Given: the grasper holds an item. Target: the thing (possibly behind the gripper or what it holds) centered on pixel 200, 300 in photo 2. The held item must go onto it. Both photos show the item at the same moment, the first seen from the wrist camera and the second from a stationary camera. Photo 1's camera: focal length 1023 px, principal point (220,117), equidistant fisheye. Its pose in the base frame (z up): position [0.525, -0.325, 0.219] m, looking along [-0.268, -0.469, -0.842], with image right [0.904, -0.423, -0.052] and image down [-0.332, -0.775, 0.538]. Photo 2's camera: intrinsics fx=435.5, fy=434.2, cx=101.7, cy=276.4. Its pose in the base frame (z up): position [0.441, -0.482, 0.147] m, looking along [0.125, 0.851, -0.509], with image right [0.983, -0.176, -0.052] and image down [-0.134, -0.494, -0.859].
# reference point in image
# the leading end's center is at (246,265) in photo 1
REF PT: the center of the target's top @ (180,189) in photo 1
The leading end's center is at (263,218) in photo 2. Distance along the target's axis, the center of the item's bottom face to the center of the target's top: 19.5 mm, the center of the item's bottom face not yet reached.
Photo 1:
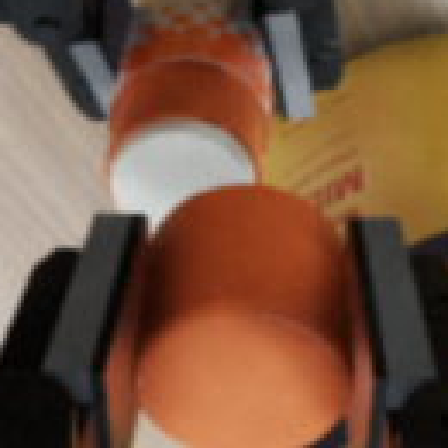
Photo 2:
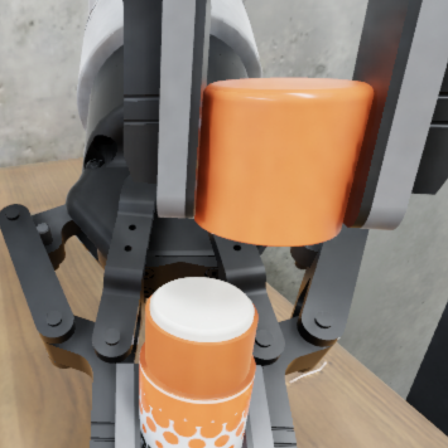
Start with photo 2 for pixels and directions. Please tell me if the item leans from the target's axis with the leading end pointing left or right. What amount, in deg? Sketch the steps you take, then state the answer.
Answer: Leading end at (263,218)
20 mm back along its center line: (280,111)
If it were straight, that would be at (279,112)
The difference has a component of 1.3 px right
At about 6.1 px/mm, that's 1.3 / 6.1 = 0.2 mm
Its tail end leans asin(0.2 / 20) = 1° that way, so its leading end points left
=> Left, 1°
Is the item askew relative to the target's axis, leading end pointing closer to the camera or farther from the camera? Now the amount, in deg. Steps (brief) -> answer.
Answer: If it were straight, the item would be seen about 67° from end-on
It's seen about 70° from end-on
Its tail end leans 70 - 67 = 3° farther from the camera, so its leading end points closer to the camera
=> Closer, 3°
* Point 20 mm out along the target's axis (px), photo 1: (168,274)
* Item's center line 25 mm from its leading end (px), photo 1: (242,393)
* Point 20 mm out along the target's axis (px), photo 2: (207,217)
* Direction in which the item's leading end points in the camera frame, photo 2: [0.03, 0.88, 0.47]
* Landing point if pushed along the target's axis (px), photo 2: (251,300)
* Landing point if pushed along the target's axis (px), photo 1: (250,181)
